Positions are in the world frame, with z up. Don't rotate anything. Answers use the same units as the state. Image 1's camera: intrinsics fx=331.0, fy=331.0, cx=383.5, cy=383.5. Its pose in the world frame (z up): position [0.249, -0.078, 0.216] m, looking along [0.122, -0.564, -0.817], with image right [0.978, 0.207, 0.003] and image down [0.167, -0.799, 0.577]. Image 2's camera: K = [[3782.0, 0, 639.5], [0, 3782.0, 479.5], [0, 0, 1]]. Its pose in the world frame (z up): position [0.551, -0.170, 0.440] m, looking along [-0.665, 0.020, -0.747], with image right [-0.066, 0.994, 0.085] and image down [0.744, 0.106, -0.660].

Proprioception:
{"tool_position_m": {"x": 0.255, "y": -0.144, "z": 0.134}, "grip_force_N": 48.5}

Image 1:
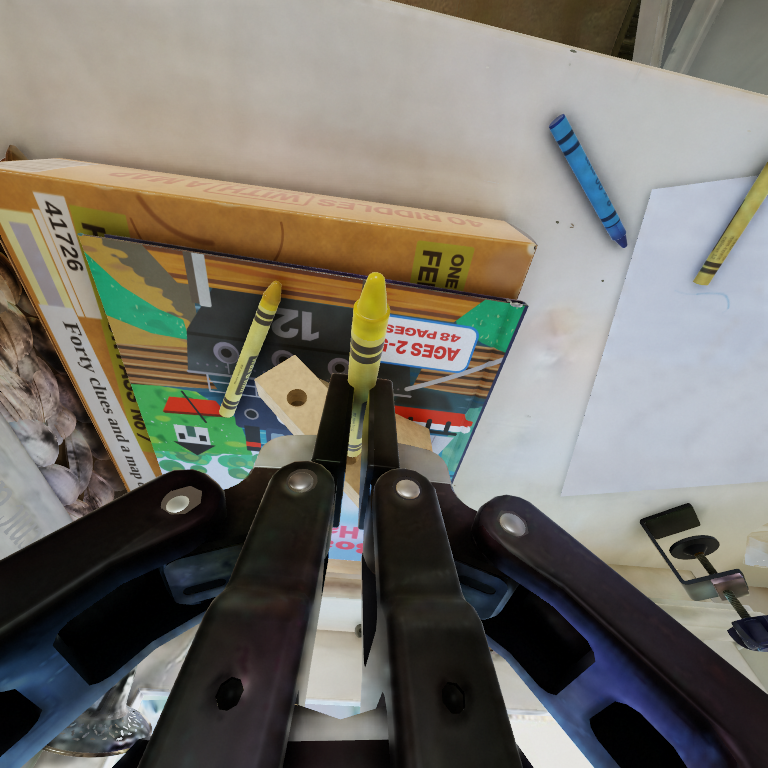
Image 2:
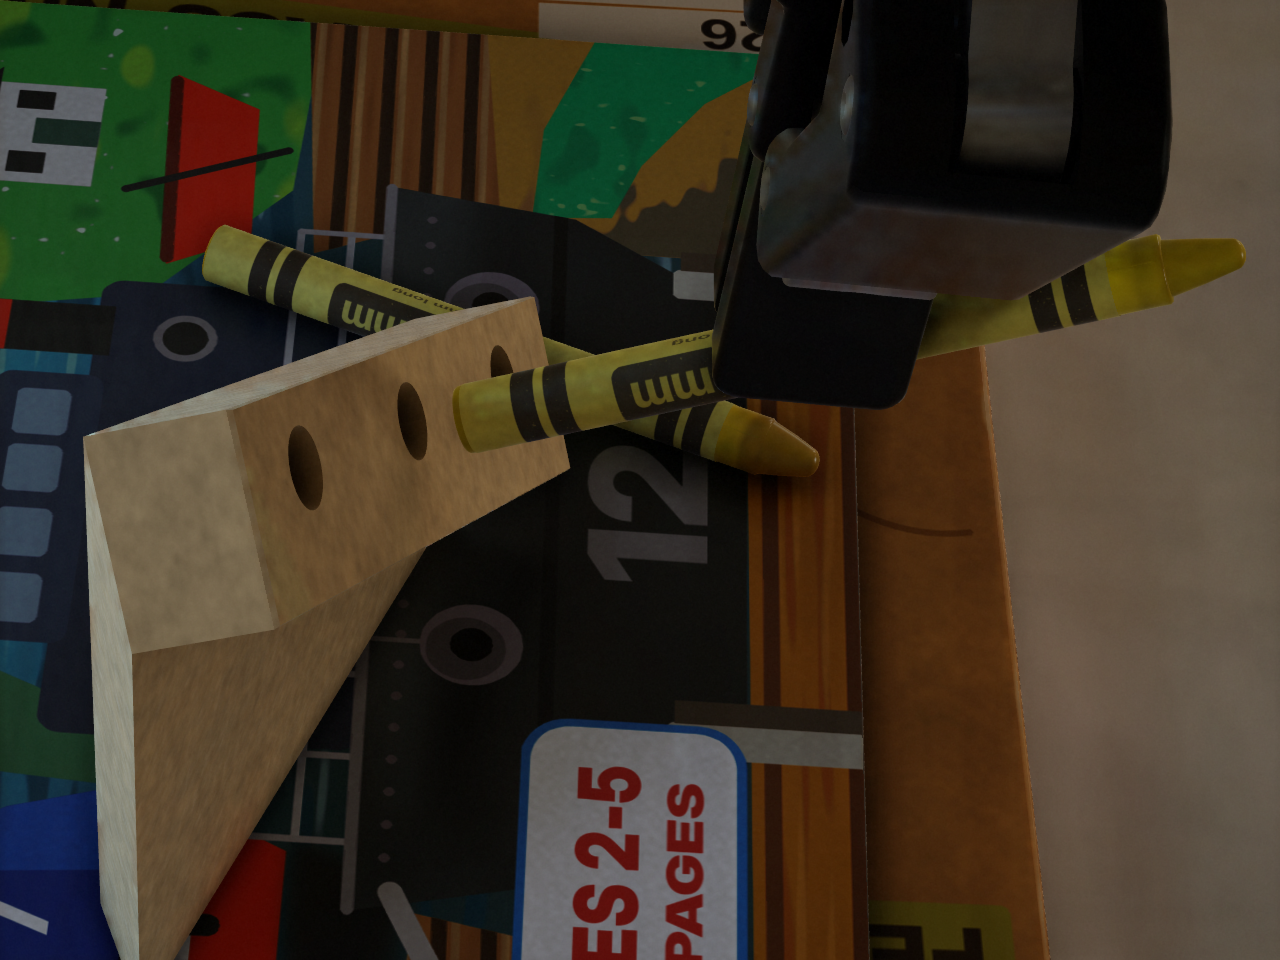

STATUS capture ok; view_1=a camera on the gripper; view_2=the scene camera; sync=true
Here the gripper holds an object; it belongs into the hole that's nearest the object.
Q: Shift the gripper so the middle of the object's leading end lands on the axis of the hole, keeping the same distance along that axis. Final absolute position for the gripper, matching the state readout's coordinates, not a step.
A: {"x": 0.254, "y": -0.144, "z": 0.135}
